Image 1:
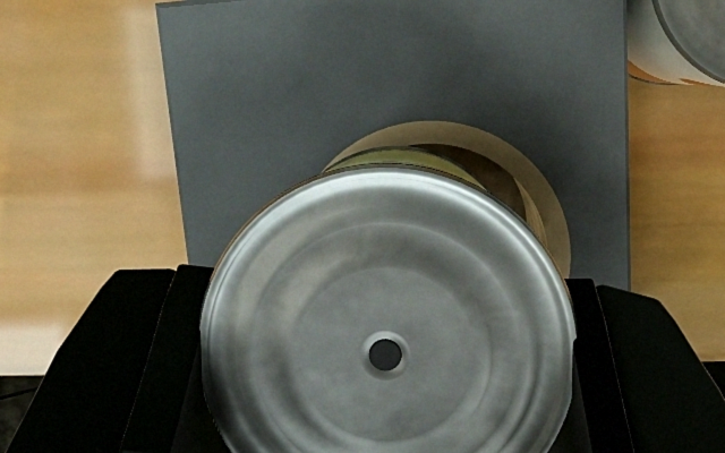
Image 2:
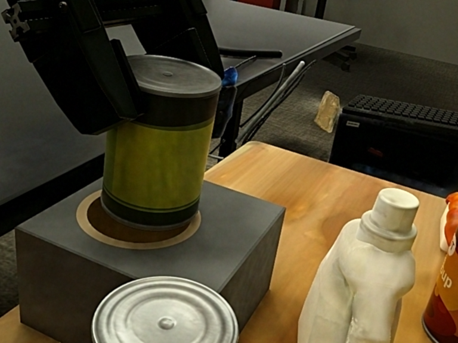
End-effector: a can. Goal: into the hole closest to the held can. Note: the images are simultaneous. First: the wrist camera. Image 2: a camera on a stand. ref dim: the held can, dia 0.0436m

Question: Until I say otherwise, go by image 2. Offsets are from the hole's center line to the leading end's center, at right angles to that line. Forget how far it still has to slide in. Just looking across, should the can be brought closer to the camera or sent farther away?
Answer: closer

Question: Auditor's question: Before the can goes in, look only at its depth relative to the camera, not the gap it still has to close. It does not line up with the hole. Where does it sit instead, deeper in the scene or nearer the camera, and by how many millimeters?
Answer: Deeper in the scene, 4.8 mm

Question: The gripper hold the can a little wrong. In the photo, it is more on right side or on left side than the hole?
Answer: Right side

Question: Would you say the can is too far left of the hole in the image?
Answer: No

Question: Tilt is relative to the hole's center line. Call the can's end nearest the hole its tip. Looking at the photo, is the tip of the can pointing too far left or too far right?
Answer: It's pointing too far left.

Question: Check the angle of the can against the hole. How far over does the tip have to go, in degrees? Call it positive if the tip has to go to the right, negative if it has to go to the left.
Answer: +3°

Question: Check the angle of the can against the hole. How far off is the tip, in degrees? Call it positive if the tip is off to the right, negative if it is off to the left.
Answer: -3°

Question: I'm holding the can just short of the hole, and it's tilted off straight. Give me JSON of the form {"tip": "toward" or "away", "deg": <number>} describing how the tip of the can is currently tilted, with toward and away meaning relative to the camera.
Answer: {"tip": "away", "deg": 3}
